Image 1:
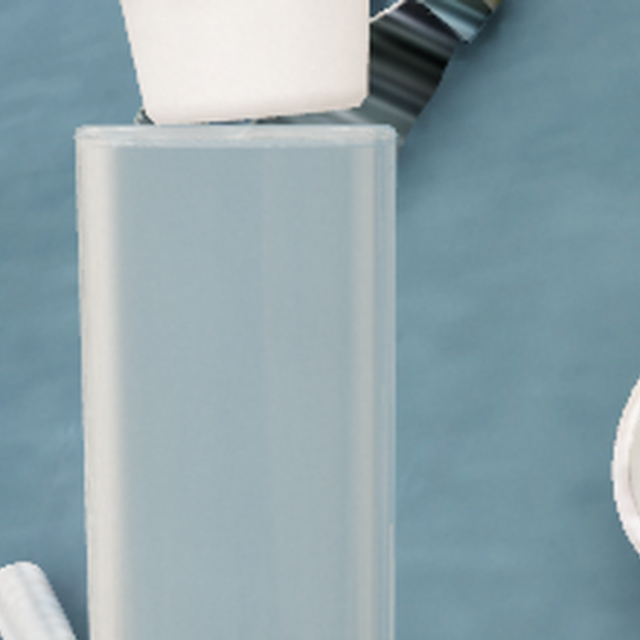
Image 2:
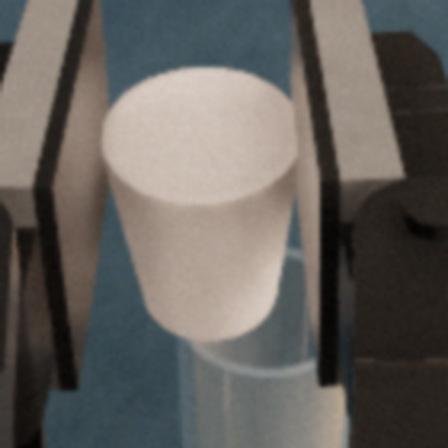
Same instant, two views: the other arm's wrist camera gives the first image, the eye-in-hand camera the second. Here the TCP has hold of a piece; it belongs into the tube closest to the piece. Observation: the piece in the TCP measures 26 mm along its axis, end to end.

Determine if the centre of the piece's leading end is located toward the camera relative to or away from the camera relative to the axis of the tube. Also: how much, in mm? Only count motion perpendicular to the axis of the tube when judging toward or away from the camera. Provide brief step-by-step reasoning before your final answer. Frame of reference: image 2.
Image 2: leading end at [210, 293], tube at [267, 305]
Image 1: leading end at [257, 115], tube at [236, 126]
Let g be the gap along the axis, d the offset away from image 2's camera, and s the offset to the right in image 2
s ≈ -6.6 mm
In image 2 it looks 1.3 mm out along the axis: 0.7 g + 0.72 d + 0.02 s = 1.3
In image 1 it looks 0.7 mm out along the axis: 1.0 g = 0.7
Solving: g = 0.7 mm, d = 1.3 mm
So: 1.3 mm away
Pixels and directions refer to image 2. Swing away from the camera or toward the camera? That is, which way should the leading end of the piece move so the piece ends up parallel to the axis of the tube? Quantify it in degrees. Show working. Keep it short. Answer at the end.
Leading end at [210, 293]
20 mm back along its center line: [203, 172]
If it were straight, that would be at [207, 161]
The difference has a component of 10.7 px toward the camera
At about 6.03 px/mm, that's 10.7 / 6.03 = 1.8 mm
Its rear end leans asin(1.8 / 20) = 5° that way, so its leading end points away from the camera
So: 5° toward
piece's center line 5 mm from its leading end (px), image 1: [250, 41]
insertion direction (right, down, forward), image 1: [0.00, 0.98, 0.21]
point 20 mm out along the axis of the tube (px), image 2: [270, 174]
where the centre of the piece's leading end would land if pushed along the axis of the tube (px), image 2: [210, 297]
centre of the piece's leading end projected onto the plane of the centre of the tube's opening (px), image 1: [257, 126]
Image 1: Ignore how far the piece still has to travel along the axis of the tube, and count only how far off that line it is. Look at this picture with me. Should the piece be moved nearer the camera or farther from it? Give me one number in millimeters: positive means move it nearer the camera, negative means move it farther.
+6.5 mm
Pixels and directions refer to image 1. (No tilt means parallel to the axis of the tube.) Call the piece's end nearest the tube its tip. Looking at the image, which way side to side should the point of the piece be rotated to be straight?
Left
